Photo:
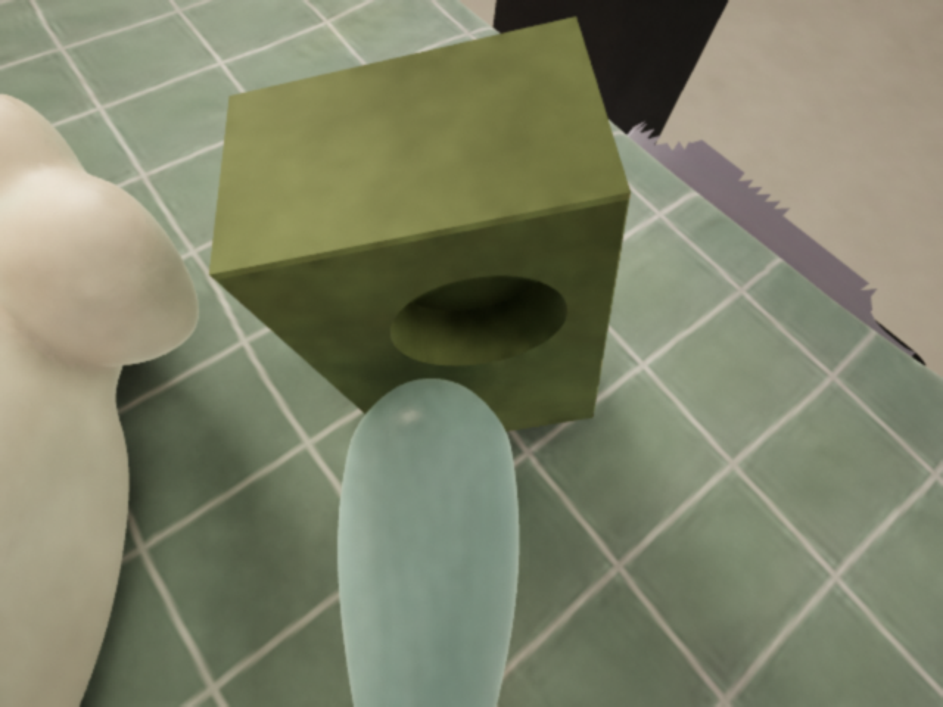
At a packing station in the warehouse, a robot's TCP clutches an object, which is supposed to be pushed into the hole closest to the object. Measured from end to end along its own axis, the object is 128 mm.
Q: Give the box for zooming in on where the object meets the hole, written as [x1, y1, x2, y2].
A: [170, 157, 720, 707]
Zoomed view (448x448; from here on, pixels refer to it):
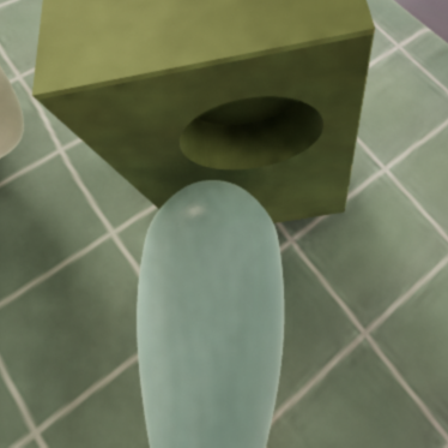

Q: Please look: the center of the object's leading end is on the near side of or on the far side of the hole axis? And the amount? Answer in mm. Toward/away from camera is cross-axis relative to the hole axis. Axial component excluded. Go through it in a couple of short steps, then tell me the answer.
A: Leading end at (213,182), hole at (250,138)
Gap along the axis ≈ 3.1 mm
Pushed straight in, it lands at (212,170)
Its miss has a component of 27.7 px to the far side
Scale that way ≈ 1.95 px/mm
Offset = 27.7 / 1.95 = 14.2 mm
Final answer: 14.2 mm to the far side

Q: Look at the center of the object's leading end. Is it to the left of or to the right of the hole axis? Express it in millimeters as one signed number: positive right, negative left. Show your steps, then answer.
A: Leading end at (213,182), hole at (250,138)
Gap along the axis ≈ 3.1 mm
Pushed straight in, it lands at (212,170)
Its miss has a component of 40.8 px left
Scale that way ≈ 4.46 px/mm
Offset = 40.8 / 4.46 = 9.1 mm
Final answer: -9.1

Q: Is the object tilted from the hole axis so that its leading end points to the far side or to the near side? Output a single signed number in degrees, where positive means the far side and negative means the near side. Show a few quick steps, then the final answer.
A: Leading end at (213,182)
30 mm back along its center line: (209,318)
If it were straight, that would be at (225,317)
The difference has a component of 1.6 px to the far side
At about 0.57 px/mm, that's 1.6 / 0.57 = 2.8 mm
Its tail end leans asin(2.8 / 30) = 5° that way, so its leading end points to the near side
Final answer: -5

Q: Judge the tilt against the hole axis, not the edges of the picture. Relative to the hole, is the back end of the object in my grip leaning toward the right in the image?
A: No

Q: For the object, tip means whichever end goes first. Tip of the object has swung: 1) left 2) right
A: 2

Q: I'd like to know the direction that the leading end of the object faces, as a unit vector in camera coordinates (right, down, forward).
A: [0.00, -0.94, 0.34]

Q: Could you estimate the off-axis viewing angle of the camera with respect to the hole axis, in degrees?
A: 62
